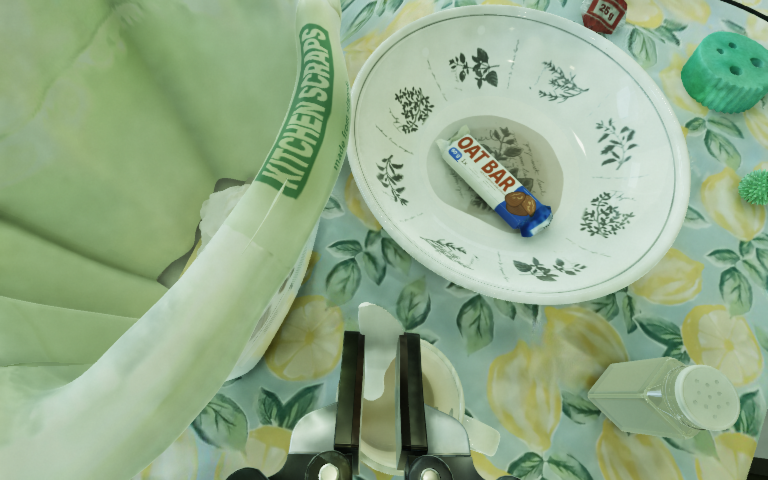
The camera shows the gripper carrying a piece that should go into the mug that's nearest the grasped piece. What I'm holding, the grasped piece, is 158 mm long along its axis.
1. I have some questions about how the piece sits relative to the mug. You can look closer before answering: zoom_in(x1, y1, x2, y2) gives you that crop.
zoom_in(240, 210, 510, 480)
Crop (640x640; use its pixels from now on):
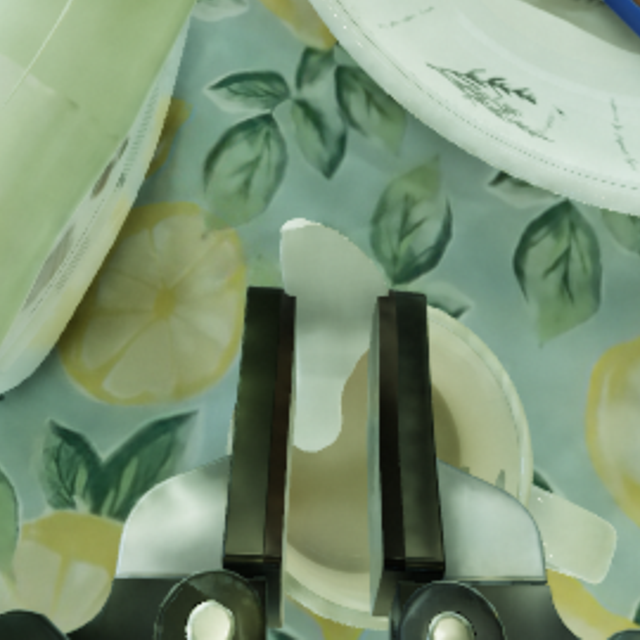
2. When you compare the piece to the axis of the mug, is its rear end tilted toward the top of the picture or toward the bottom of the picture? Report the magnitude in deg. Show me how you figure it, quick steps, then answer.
Leading end at (310, 447)
50 mm back along its center line: (315, 409)
If it were straight, that would be at (315, 443)
The difference has a component of 34.1 px toward the top of the picture
At about 5.05 px/mm, that's 34.1 / 5.05 = 6.8 mm
Its rear end leans asin(6.8 / 50) = 8° that way, so its leading end points toward the bottom of the picture
Final answer: 8 degrees up
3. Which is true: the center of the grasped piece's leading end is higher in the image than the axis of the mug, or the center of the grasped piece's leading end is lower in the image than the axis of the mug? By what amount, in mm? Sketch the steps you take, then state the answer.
Leading end at (310, 447), mug at (382, 450)
Gap along the axis ≈ 8.9 mm
Pushed straight in, it lands at (310, 447)
Its miss has a component of 3.1 px toward the top of the picture
Scale that way ≈ 4.02 px/mm
Offset = 3.1 / 4.02 = 0.8 mm
Final answer: 0.8 mm higher
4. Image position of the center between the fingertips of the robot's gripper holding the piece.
(336, 326)
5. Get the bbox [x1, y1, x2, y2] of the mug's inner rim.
[240, 306, 520, 611]
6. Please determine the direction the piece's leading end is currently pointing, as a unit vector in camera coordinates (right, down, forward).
[-0.05, 0.51, 0.86]
